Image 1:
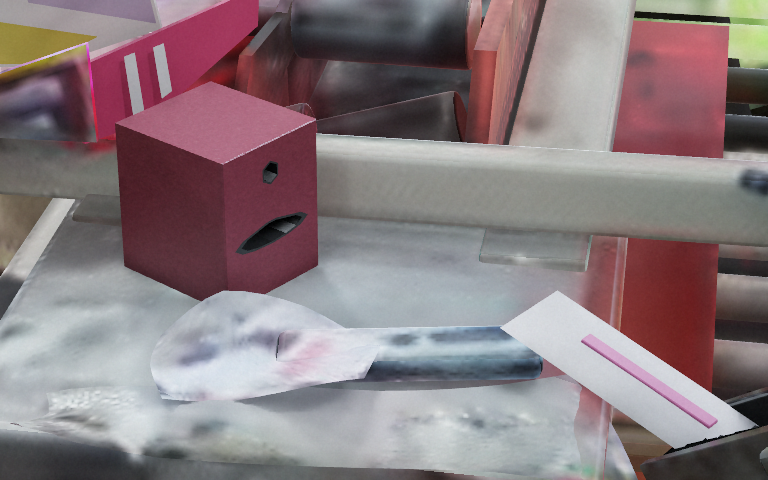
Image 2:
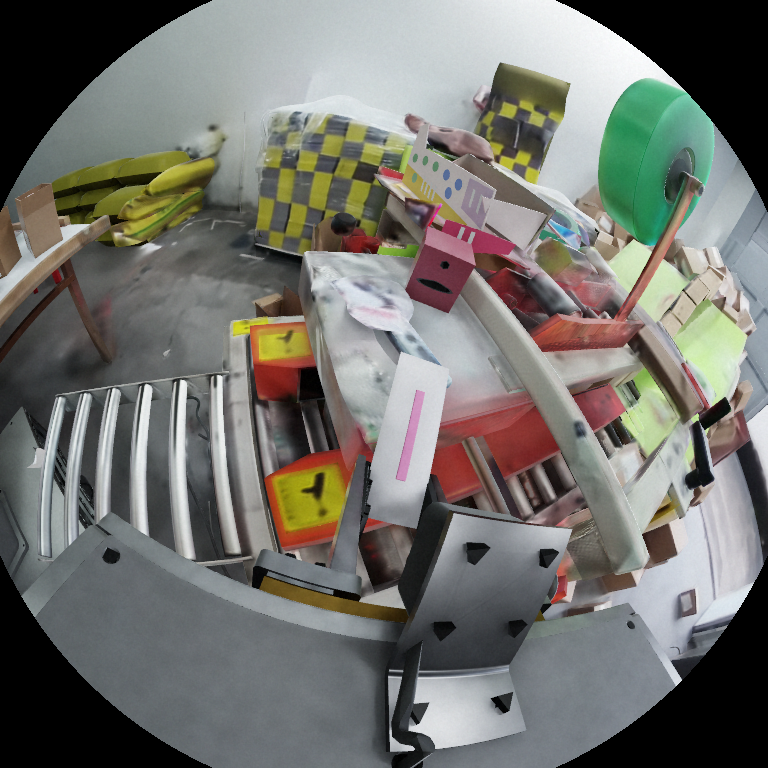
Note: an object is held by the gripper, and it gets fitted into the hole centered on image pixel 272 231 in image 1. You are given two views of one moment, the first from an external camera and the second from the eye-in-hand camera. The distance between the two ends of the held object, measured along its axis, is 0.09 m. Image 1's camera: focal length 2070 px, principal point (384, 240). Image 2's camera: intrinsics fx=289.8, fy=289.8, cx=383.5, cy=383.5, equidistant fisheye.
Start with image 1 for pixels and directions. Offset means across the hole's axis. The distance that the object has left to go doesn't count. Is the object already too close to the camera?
Yes

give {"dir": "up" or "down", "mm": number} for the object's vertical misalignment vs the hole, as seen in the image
{"dir": "up", "mm": 7.7}

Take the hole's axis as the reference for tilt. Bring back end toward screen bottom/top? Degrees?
Toward screen top, 11.8°

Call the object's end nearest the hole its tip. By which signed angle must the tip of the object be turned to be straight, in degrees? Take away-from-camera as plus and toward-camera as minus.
+8.8°

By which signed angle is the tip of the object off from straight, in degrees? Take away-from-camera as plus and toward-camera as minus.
-8.8°

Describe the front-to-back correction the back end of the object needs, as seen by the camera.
Leaning toward the camera
